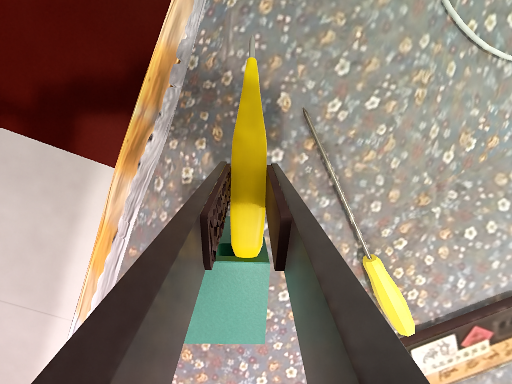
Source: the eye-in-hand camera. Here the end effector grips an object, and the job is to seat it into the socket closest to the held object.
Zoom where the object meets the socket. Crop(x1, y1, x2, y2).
crop(160, 150, 340, 330)
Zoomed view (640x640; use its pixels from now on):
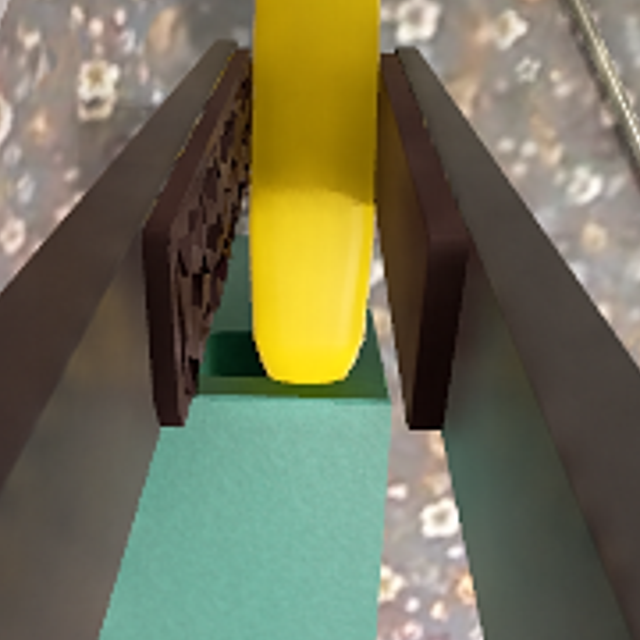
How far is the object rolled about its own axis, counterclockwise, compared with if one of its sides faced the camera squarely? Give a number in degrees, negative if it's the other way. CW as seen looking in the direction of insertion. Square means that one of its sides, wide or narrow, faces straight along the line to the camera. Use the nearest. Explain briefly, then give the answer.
Across its leading end, its midline runs from [263, 367] to [351, 367]
Square to the camera, that would run from [263, 367] to [351, 368]
So it's rolled about 1° counterclockwise
=> 1
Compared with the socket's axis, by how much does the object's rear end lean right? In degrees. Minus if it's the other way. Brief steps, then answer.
Leading end at [307, 367]
50 mm back along its center line: [316, 48]
If it were straight, that would be at [322, 48]
The difference has a component of 5.3 px left
At about 6.76 px/mm, that's 5.3 / 6.76 = 0.8 mm
Its rear end leans asin(0.8 / 50) = 1° that way, so its leading end points right
=> -1
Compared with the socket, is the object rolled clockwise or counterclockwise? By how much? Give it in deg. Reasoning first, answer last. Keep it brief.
Across its leading end, its midline runs from [263, 367] to [351, 367]
Matched to the socket, that would run from [263, 367] to [351, 368]
So it's rolled about 1° counterclockwise
=> counterclockwise, 1°
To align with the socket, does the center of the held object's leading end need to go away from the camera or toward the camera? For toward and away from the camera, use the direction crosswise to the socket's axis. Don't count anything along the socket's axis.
away
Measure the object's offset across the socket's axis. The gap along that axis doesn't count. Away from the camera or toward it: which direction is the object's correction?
Away from the camera.
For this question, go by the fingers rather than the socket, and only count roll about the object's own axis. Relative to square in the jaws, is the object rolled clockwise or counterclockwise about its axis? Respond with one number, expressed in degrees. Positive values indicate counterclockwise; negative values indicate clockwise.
2
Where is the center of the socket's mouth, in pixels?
[262, 353]
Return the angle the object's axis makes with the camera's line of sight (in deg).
64°
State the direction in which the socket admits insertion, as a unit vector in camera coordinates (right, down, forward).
[-0.05, 0.99, 0.14]
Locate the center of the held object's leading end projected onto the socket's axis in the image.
[263, 341]
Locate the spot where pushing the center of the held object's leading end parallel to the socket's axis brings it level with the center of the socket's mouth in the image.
[307, 380]
